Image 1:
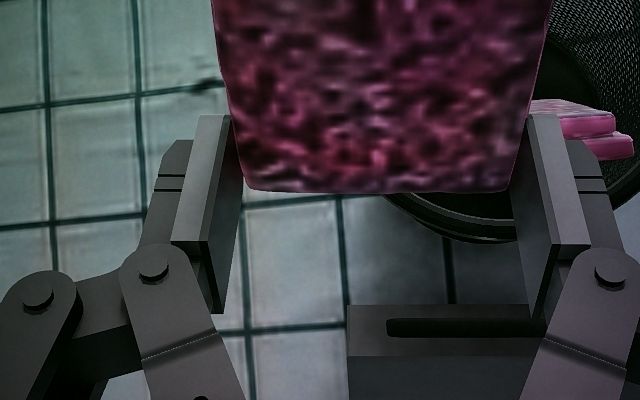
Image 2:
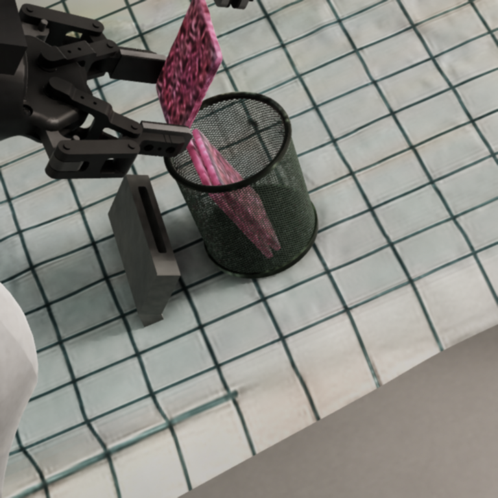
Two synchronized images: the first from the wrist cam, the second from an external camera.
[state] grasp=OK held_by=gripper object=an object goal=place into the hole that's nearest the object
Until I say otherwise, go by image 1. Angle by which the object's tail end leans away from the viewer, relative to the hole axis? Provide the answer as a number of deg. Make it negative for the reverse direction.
0
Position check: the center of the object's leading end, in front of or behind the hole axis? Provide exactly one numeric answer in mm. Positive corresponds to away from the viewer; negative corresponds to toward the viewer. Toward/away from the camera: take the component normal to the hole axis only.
-7.3
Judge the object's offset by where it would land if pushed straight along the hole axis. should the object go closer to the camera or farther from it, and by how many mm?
farther from the camera, 7.3 mm
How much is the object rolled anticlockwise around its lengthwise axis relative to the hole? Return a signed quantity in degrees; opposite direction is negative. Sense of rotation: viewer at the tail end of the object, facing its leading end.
-1
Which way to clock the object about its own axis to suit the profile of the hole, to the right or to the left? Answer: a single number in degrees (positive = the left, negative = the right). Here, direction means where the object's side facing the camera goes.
-1
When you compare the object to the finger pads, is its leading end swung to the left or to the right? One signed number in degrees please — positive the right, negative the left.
0
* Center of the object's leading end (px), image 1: [376, 188]
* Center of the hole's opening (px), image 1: [491, 327]
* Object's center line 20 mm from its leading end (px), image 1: [377, 126]
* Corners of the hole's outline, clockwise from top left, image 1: [385, 317], [595, 317], [600, 337], [386, 337]
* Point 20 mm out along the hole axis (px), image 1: [499, 290]
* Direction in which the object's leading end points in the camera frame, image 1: [0.05, 0.63, 0.78]
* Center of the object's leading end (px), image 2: [167, 118]
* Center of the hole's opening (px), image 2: [152, 219]
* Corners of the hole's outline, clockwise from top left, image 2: [137, 186], [146, 186], [167, 253], [158, 252]
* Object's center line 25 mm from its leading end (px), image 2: [178, 92]
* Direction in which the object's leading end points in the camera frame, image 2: [-0.33, 0.64, 0.69]
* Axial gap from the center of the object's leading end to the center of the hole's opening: 66.4 mm
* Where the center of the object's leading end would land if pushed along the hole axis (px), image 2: [138, 183]
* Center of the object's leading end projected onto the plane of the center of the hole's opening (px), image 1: [376, 333]
